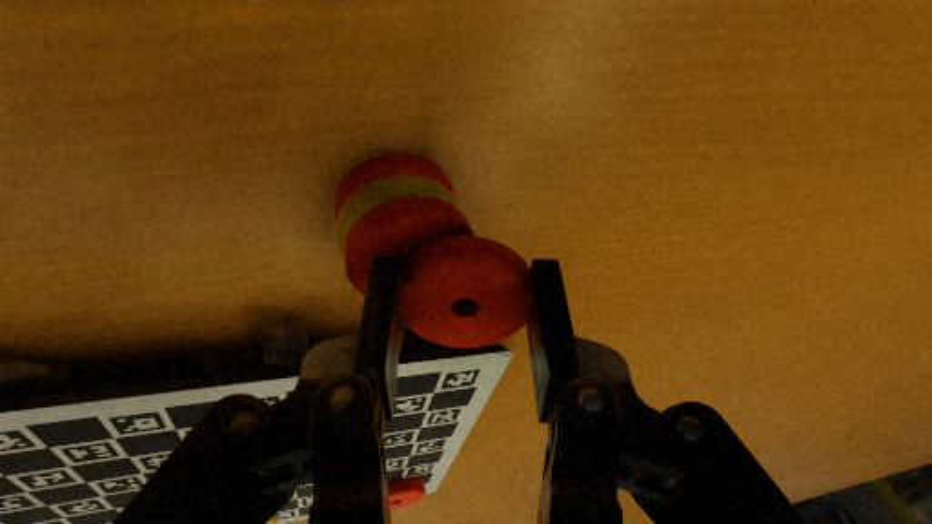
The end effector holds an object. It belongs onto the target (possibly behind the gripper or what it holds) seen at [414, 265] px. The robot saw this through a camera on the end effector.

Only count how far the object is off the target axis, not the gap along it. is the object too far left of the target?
no

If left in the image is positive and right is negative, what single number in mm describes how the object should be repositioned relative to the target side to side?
+12.4 mm

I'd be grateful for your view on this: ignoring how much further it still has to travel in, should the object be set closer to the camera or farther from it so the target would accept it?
closer

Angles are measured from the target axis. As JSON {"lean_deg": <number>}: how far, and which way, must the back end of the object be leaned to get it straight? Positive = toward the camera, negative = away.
{"lean_deg": -8.1}

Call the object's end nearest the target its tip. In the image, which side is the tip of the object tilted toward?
Right
